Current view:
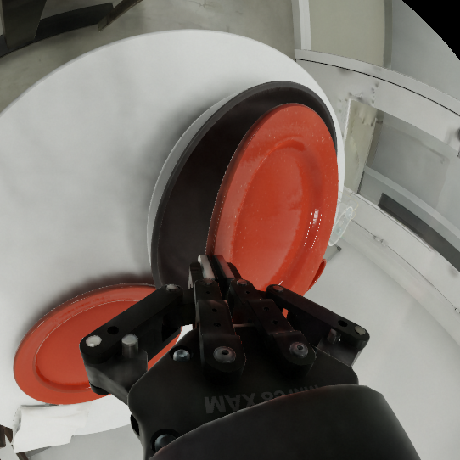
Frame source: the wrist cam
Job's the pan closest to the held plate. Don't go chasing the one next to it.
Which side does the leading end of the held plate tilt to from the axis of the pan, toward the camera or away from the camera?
away
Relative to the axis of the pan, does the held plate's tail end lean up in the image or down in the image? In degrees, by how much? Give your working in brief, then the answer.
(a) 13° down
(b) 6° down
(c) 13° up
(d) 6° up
Leading end at (277, 226)
20 mm back along its center line: (293, 232)
If it were straight, that would be at (291, 236)
The difference has a component of 4.3 px up in the image
At about 0.93 px/mm, that's 4.3 / 0.93 = 4.6 mm
Its tail end leans asin(4.6 / 20) = 13° that way, so its leading end points down in the image
So: c
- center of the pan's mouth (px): (270, 219)
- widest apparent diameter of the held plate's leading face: 153 px
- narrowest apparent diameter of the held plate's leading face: 74 px
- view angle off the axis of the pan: 62°
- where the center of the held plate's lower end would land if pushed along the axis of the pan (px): (264, 217)
